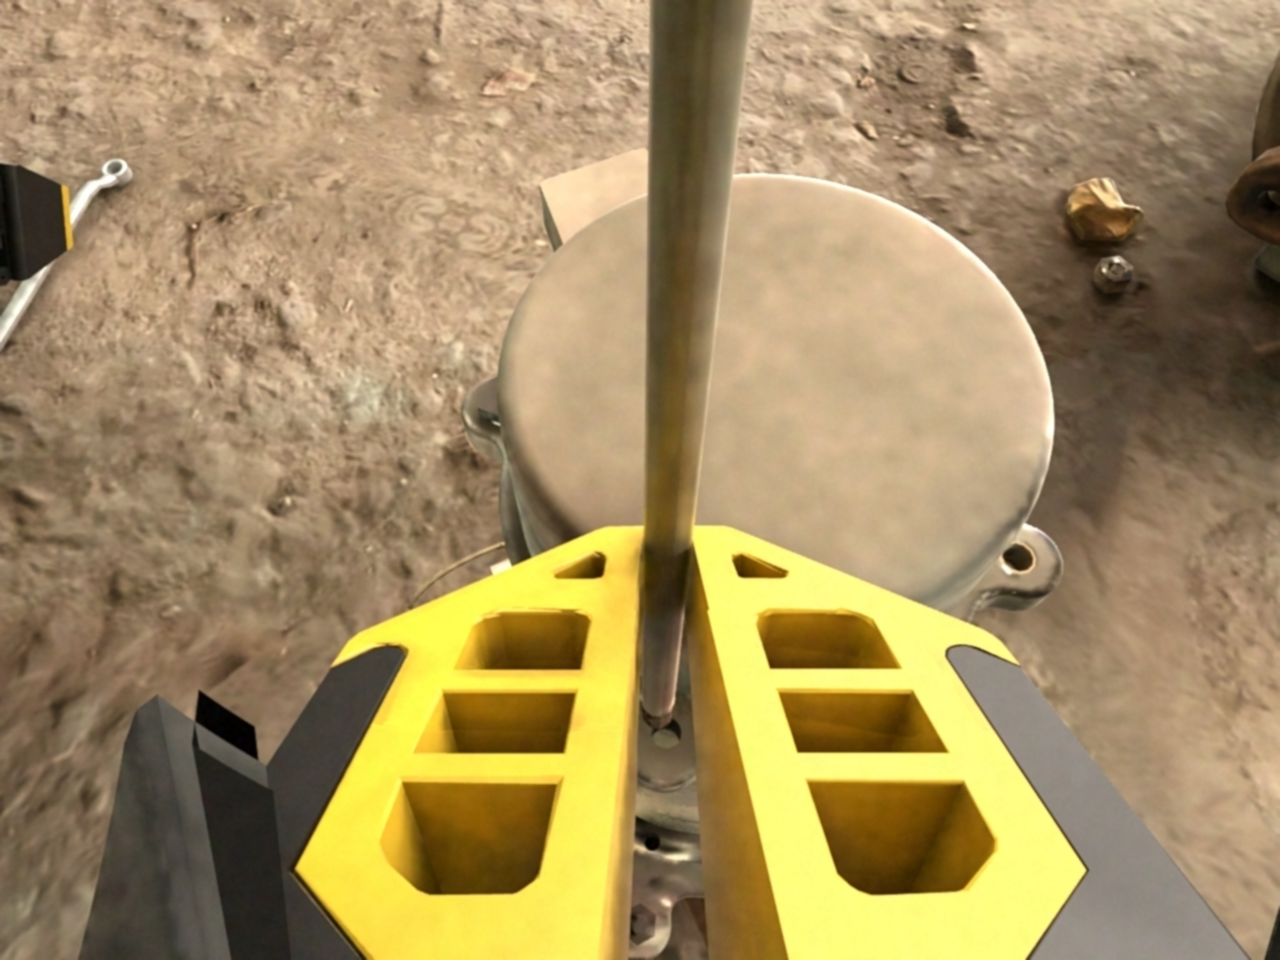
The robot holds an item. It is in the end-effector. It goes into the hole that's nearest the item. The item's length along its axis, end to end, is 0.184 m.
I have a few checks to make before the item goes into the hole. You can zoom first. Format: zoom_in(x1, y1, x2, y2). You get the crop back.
zoom_in(570, 640, 740, 810)
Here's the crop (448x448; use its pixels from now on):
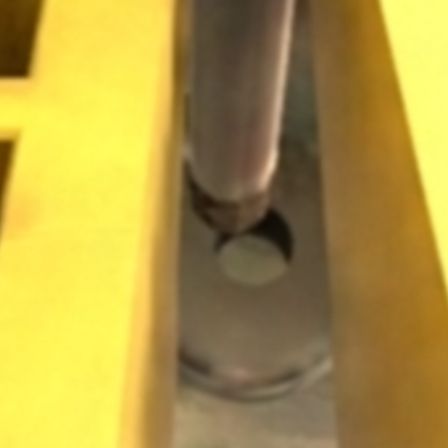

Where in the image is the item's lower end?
(229, 195)

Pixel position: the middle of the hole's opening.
(253, 244)

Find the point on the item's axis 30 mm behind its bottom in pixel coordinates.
(239, 31)

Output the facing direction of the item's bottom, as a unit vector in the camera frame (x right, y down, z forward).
[0.00, 0.52, 0.85]

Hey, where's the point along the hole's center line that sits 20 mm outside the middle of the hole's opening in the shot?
(261, 173)

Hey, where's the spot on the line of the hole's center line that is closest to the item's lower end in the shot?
(262, 163)

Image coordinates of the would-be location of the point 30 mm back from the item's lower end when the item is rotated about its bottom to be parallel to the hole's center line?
(238, 55)

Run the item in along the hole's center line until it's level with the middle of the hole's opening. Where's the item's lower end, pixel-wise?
(224, 272)

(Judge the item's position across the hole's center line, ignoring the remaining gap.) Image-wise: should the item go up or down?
Up

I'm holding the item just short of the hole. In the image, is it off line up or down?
down

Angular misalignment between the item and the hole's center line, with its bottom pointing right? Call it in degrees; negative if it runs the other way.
0

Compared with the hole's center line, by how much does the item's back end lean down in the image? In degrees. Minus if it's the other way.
-3
